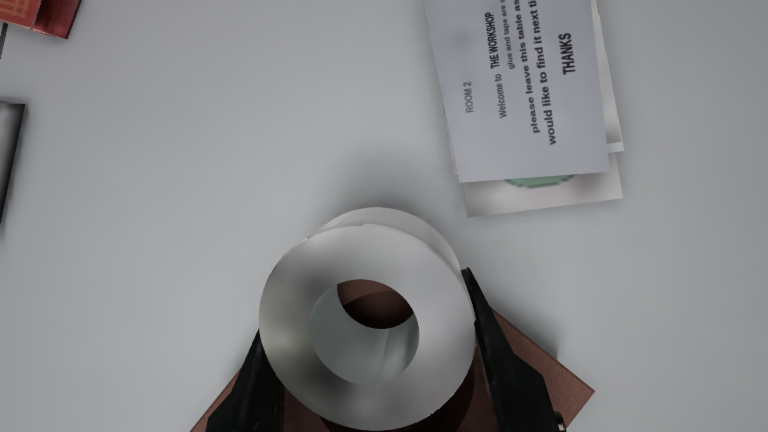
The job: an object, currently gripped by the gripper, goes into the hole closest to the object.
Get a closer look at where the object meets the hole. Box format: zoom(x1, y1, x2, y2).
zoom(50, 2, 480, 432)
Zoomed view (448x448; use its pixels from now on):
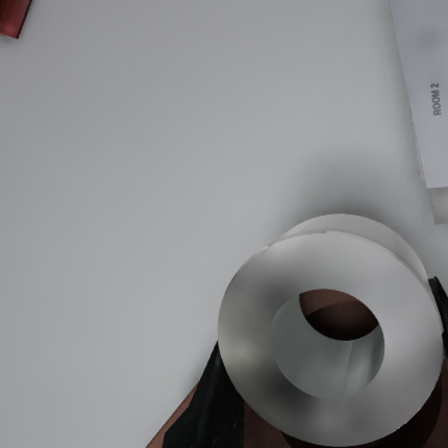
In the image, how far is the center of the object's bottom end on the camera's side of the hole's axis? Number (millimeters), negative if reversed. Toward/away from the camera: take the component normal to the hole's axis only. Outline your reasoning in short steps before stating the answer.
Leading end at (341, 299), hole at (354, 388)
Gap along the axis ≈ 8.5 mm
Pushed straight in, it lands at (343, 296)
Its miss has a component of 88.9 px toward the camera
Scale that way ≈ 2.66 px/mm
Offset = 88.9 / 2.66 = 33.4 mm
=> 33.4
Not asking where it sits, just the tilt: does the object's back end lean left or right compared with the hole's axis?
Left
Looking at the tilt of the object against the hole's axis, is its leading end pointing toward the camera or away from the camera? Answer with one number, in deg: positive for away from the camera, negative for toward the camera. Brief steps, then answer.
Leading end at (341, 299)
30 mm back along its center line: (327, 340)
If it were straight, that would be at (335, 316)
The difference has a component of 25.5 px away from the camera
At about 3.65 px/mm, that's 25.5 / 3.65 = 7.0 mm
Its back end leans asin(7.0 / 30) = 13° that way, so its leading end points toward the camera
=> -13
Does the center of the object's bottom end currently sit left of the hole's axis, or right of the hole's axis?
Left
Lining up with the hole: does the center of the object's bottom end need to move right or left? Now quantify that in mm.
Right, 9.6 mm
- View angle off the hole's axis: 22°
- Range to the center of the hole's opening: 14.8 cm
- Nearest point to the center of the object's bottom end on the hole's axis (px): (354, 398)
